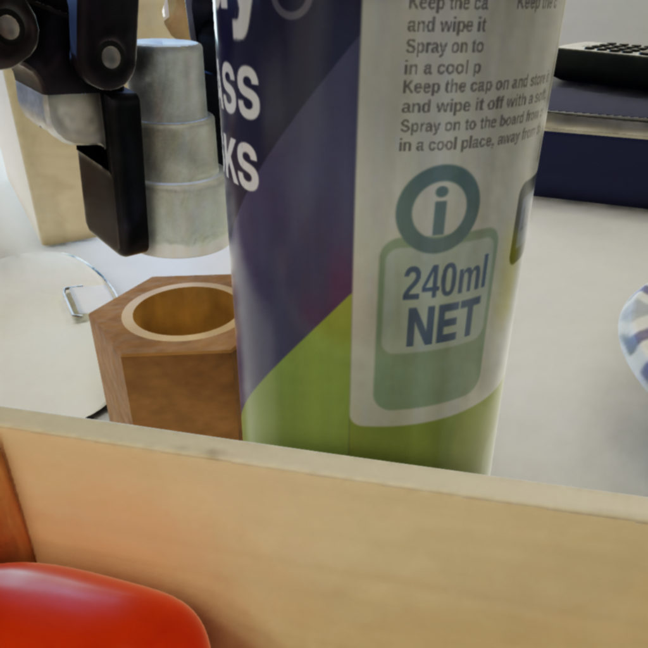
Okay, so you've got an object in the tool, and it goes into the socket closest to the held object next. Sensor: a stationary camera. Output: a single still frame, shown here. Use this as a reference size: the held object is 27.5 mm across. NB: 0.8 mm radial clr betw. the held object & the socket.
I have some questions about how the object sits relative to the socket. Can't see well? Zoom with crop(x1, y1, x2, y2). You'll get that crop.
crop(70, 50, 470, 450)
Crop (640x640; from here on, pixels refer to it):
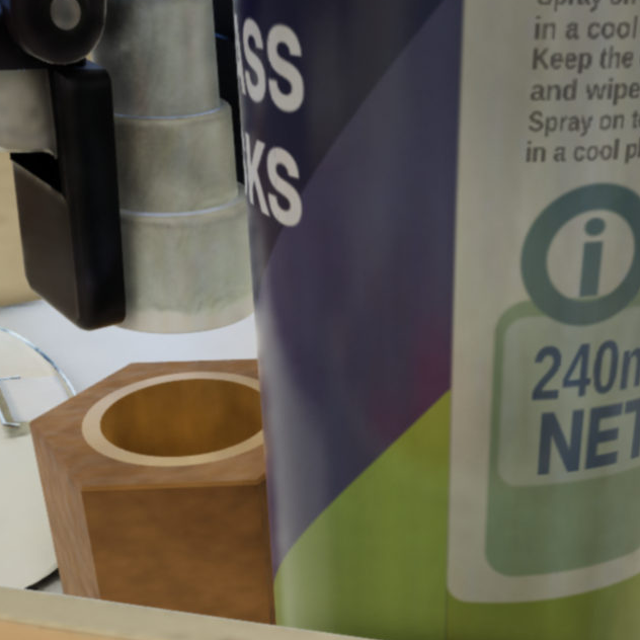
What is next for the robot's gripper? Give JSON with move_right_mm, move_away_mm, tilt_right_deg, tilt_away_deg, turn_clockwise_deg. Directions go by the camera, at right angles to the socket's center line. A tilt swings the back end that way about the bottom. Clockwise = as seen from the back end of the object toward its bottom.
{"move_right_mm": -0.4, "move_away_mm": 0.3, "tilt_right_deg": -2, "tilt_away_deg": 1, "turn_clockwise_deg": 0}
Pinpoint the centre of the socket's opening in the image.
[187, 415]
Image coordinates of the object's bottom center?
[176, 301]
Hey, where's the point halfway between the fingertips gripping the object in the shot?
[170, 285]
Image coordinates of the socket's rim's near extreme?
[191, 455]
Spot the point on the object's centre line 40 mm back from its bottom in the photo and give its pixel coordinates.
[158, 40]
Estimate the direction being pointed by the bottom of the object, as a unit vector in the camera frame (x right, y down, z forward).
[-0.04, 0.87, 0.49]
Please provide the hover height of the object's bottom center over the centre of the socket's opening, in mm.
20.8 mm
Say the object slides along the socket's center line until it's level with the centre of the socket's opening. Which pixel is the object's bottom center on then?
[189, 415]
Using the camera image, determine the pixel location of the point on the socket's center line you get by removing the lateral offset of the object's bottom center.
[173, 300]
